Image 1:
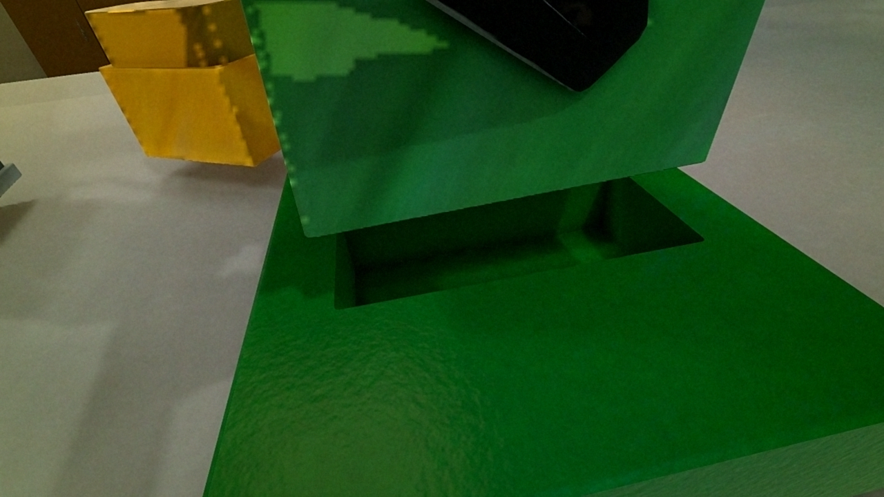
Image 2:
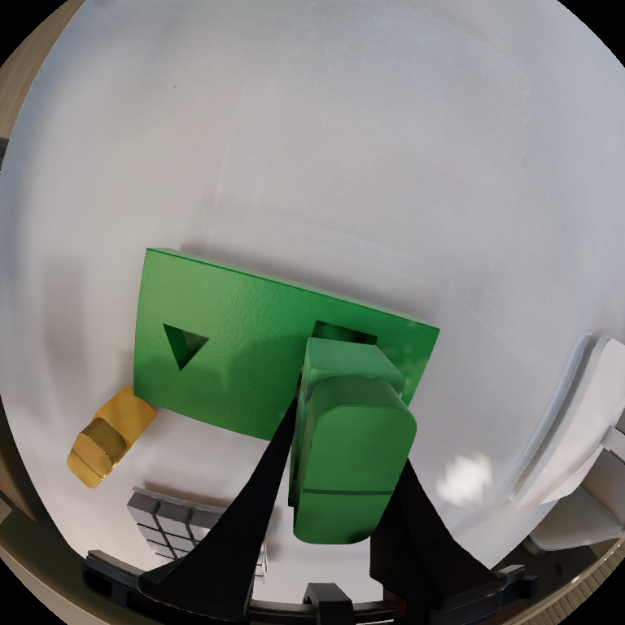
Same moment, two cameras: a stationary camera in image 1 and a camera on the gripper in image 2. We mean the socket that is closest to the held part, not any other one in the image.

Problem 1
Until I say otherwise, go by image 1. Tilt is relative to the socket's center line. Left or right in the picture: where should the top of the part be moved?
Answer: Left

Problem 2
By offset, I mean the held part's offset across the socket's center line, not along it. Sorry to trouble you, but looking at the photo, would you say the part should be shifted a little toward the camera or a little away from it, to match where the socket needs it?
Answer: away

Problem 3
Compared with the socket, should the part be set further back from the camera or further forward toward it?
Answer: Further back

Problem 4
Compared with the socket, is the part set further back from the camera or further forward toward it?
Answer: Further forward

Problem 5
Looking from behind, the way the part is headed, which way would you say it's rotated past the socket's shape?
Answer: Counterclockwise.

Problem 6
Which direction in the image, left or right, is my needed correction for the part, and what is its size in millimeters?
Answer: Right, 2.0 mm
